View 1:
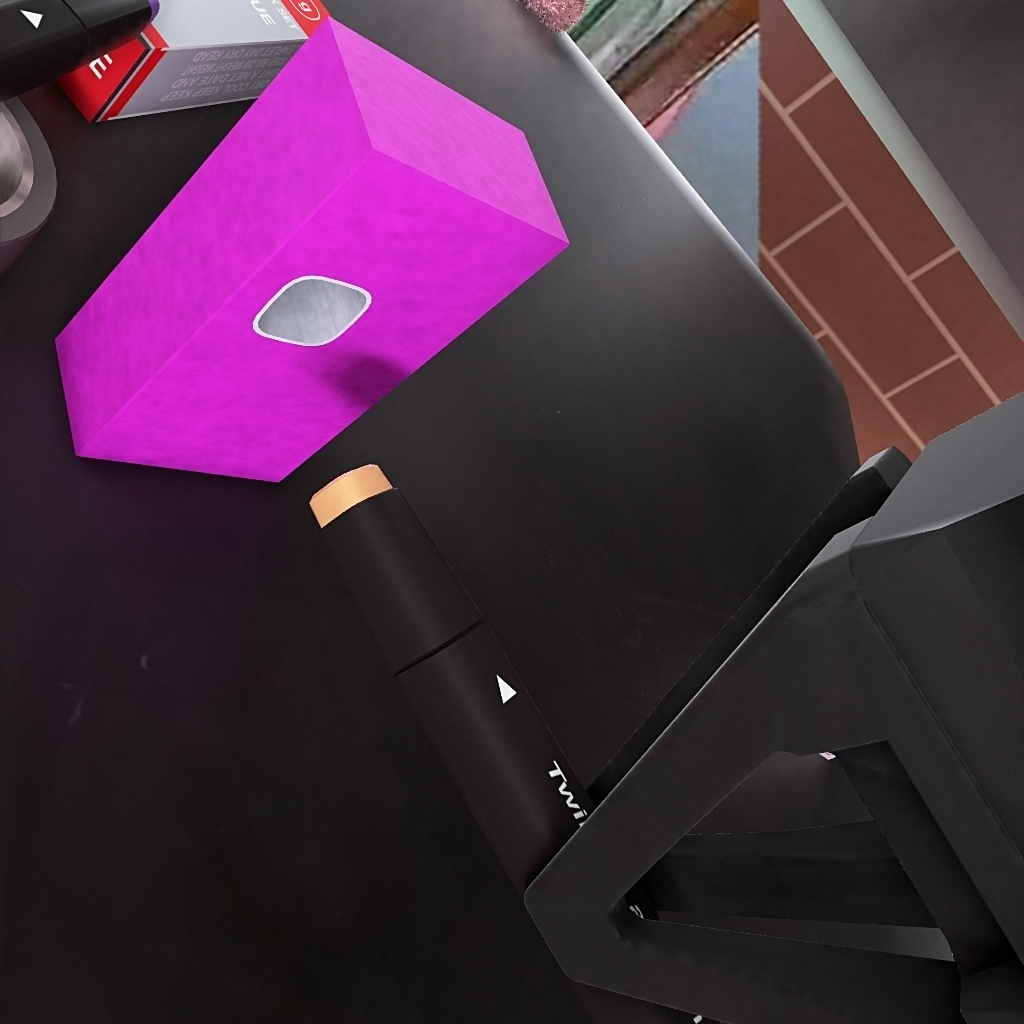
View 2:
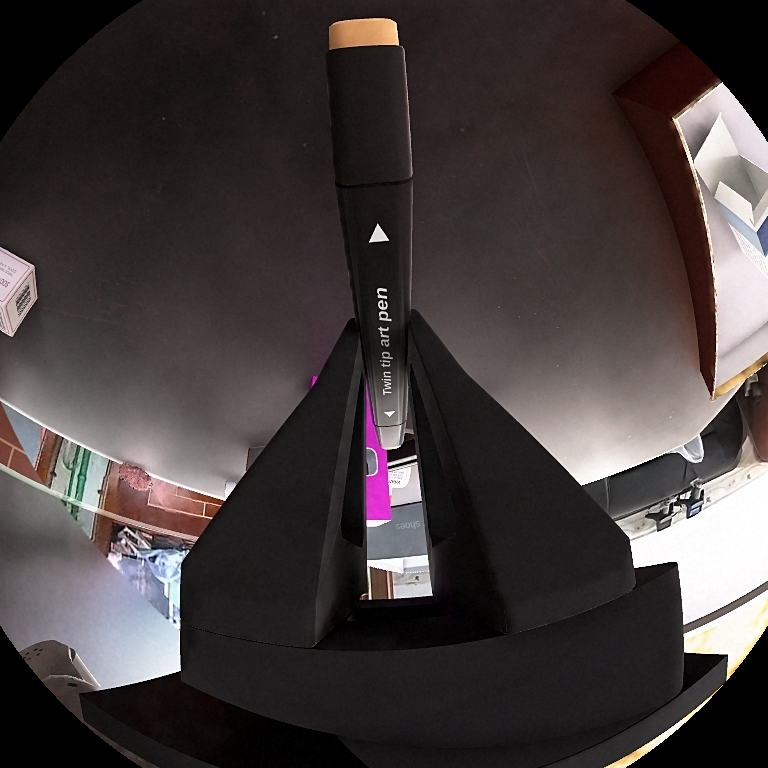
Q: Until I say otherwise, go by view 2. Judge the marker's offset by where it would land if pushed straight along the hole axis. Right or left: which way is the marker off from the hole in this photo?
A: It's off to the right.

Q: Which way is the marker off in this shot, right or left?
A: It's off to the right.

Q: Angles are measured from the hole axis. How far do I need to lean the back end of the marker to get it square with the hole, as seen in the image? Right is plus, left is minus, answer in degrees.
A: 21.4°
